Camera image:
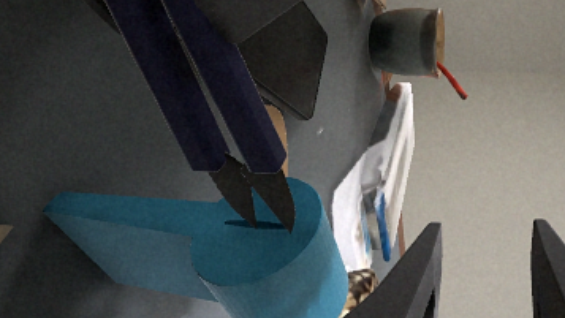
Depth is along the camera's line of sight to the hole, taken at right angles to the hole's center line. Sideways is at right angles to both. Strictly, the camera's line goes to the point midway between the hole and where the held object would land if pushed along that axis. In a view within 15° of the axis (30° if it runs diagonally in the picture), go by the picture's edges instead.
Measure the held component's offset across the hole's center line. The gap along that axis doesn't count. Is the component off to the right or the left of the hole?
It's off to the right.
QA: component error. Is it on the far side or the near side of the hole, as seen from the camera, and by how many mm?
Near side, 8.2 mm
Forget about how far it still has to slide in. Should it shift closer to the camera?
No
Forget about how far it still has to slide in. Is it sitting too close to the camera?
Yes
